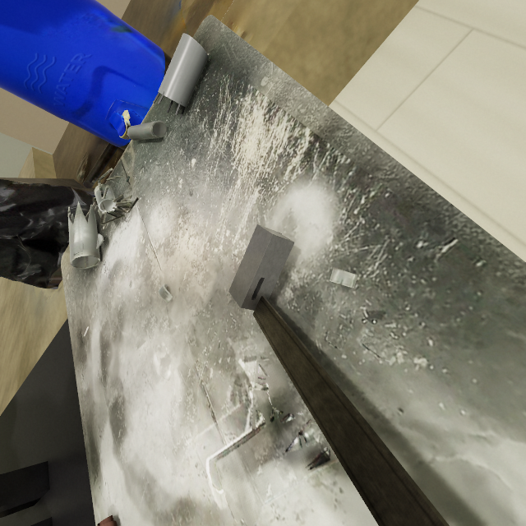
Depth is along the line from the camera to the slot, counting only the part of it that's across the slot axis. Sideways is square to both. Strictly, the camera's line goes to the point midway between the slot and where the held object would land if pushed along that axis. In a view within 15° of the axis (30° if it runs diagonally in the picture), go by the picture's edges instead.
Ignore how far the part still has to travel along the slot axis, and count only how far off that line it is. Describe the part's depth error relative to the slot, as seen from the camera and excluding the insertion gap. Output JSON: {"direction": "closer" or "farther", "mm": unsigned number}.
{"direction": "farther", "mm": 10.4}
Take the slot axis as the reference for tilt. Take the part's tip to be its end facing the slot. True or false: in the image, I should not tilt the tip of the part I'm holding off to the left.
False
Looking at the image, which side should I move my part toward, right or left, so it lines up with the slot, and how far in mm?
Right, 8.0 mm
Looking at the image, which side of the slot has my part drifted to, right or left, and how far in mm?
Left, 8.0 mm
